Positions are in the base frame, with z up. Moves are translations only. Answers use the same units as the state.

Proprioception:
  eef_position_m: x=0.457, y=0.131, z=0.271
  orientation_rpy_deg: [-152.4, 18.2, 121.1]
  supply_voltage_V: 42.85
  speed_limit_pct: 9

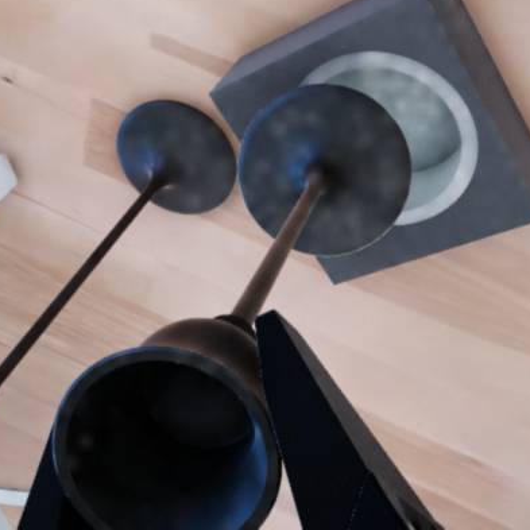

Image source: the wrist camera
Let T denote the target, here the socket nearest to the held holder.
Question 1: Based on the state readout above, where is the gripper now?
x=0.457, y=0.131, z=0.271
